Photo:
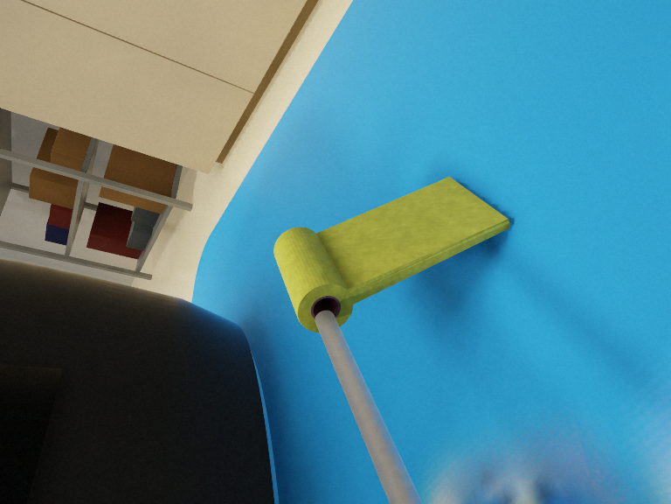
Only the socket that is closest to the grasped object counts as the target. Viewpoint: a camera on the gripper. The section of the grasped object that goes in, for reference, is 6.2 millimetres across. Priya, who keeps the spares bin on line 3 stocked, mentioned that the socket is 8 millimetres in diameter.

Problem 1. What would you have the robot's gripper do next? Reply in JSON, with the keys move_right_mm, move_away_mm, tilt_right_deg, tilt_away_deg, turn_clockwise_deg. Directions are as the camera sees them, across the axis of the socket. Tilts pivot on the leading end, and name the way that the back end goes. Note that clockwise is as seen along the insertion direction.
{"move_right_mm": 1.6, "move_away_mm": -1.6, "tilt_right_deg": 0, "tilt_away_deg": 0, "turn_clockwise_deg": 0}
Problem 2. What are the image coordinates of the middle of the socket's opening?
(325, 309)
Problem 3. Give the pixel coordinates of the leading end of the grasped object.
(324, 317)
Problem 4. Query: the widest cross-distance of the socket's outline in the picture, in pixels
26 px
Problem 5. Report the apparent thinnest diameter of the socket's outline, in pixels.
21 px
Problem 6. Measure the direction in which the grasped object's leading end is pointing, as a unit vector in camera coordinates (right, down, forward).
[-0.27, -0.47, 0.84]
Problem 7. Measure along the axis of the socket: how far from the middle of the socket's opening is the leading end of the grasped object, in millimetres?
1.4 mm
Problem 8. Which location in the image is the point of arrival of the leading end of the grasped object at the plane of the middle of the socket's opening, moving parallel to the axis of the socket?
(323, 315)
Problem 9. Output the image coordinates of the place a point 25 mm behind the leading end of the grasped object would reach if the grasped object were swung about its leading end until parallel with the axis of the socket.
(348, 372)
